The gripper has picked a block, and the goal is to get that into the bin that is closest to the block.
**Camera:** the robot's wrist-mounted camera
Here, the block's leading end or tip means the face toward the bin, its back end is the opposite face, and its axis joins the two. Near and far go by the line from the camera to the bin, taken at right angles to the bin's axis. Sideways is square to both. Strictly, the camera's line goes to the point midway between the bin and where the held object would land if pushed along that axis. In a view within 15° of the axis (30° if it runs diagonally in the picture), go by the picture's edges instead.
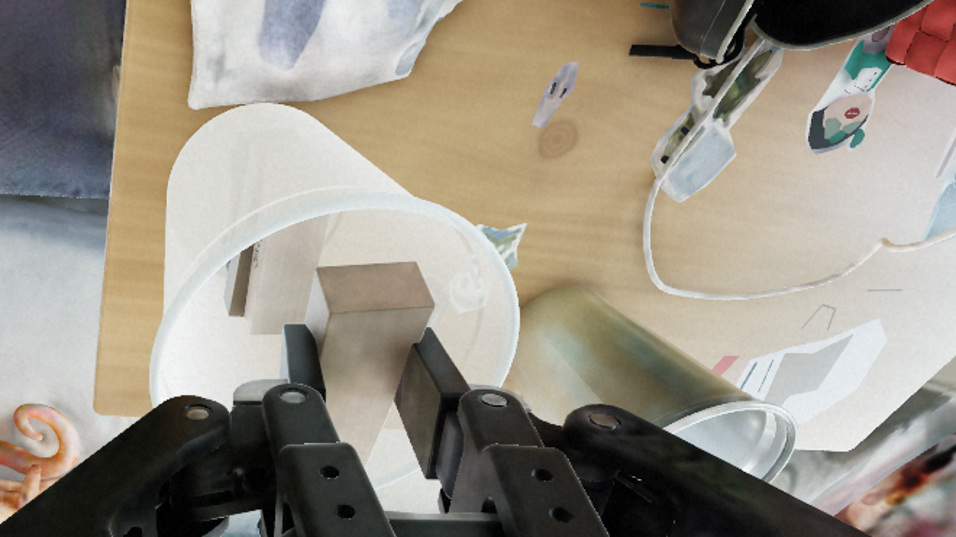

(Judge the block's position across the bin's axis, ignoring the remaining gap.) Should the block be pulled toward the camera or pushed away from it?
pushed
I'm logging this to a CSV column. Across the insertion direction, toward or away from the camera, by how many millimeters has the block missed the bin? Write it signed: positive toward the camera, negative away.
16.8
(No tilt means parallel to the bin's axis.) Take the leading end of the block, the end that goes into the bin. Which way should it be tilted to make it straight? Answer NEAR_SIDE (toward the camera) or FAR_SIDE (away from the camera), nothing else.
FAR_SIDE
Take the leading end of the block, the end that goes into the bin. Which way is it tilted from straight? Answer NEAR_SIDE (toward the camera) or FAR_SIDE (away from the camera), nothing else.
NEAR_SIDE
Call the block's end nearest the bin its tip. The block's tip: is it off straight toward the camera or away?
Toward, by 12.6°.
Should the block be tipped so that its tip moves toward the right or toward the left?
Its tip should move toward the left.
